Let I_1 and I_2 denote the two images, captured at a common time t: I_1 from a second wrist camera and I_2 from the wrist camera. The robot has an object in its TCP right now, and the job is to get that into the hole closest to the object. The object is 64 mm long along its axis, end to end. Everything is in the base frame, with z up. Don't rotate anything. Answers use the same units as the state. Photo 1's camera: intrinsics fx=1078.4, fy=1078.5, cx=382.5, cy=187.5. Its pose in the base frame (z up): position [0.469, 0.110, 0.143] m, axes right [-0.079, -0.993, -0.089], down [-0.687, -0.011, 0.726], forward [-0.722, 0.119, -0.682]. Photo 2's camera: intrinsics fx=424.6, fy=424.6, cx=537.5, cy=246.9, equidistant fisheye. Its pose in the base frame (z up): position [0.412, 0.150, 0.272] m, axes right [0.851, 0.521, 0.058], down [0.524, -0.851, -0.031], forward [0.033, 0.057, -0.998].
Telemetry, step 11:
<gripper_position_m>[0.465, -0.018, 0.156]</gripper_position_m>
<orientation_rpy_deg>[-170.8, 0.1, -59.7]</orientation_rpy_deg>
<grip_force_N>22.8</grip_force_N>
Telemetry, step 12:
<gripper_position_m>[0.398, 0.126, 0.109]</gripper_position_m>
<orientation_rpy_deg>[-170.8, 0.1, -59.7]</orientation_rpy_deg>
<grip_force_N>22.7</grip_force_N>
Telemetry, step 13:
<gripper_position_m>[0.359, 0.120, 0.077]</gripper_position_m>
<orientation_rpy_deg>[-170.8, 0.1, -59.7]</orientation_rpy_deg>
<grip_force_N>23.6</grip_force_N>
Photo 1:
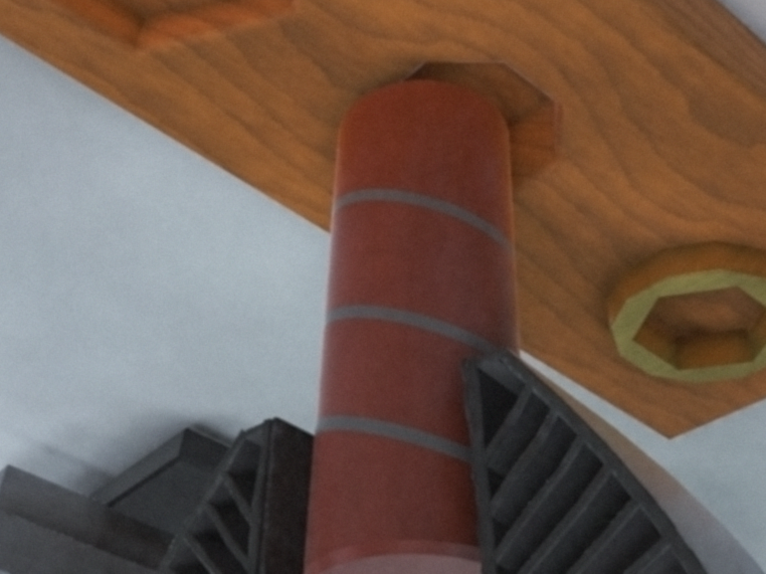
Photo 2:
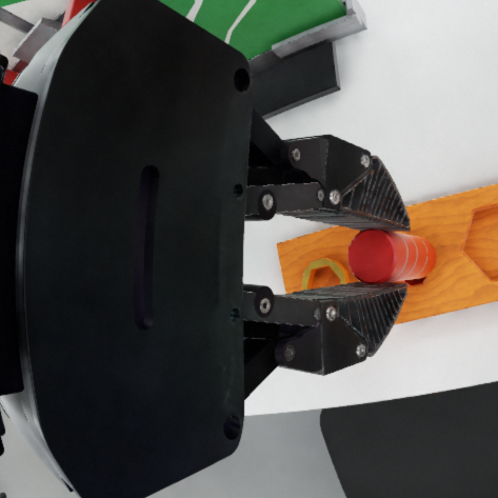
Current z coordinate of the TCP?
0.077 m
